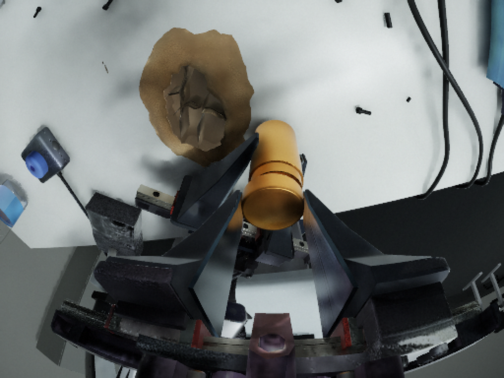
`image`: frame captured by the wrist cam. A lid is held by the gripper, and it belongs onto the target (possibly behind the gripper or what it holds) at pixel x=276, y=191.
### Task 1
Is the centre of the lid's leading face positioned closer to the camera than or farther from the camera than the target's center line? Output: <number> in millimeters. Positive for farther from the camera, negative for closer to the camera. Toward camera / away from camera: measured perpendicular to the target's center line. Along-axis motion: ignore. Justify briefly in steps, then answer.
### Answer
Leading end at [272, 197], target at [276, 191]
Gap along the axis ≈ 6.3 mm
Pushed straight on, it lands at [272, 189]
Its miss has a component of 1.9 px closer to the camera
Scale that way ≈ 1.28 px/mm
Offset = 1.9 / 1.28 = 1.5 mm
=> -1.5
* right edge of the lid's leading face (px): [302, 196]
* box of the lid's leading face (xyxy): [242, 173, 302, 217]
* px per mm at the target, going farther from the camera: 1.3
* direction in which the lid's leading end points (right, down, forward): [0.06, -0.65, 0.75]
